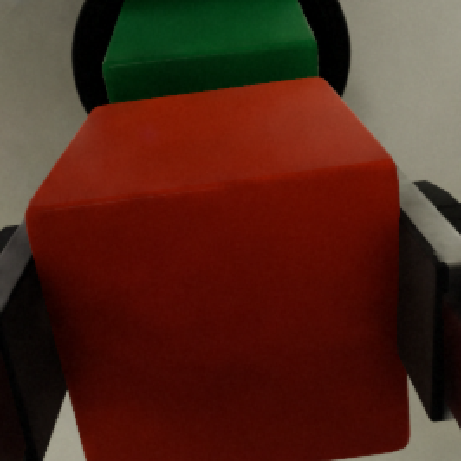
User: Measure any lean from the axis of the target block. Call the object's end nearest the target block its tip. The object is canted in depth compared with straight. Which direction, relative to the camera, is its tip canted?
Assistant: Away from the camera
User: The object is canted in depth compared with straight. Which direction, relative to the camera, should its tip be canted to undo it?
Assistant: Toward the camera
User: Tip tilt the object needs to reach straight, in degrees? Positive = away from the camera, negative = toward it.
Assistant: -14°
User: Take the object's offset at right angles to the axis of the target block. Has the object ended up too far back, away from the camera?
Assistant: Yes
